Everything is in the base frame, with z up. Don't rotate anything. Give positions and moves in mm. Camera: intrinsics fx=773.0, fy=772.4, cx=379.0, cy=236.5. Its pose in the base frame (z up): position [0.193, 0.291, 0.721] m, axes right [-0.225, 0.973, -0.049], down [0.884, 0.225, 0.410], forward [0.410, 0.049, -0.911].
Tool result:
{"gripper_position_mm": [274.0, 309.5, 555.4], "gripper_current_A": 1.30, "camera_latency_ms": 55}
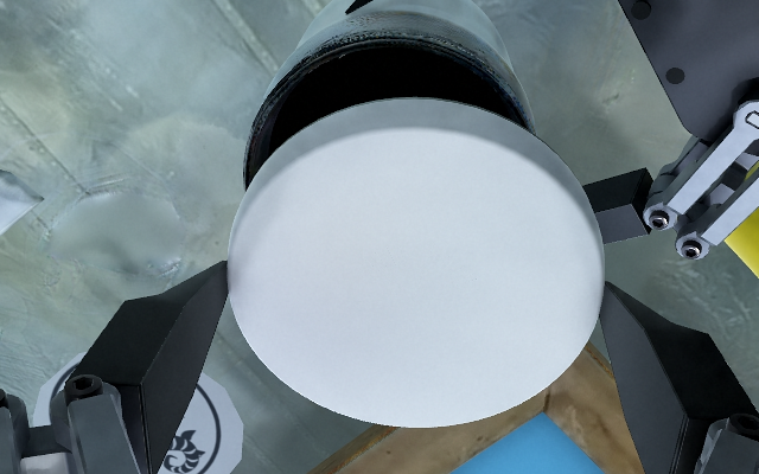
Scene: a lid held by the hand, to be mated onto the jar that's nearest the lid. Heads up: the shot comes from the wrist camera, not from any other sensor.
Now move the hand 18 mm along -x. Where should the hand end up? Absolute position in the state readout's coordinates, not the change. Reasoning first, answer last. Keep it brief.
Now at [274.0, 309.5, 555.4]
Move by [-18.0, 0.0, 0.0]
x: 274.0 - 18.0 = 256.0
y: 309.5 + 0.0 = 309.5
z: 555.4 + 0.0 = 555.4
So: [256.0, 309.5, 555.4]
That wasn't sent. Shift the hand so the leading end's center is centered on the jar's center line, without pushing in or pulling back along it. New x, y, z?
[271.4, 301.8, 555.4]
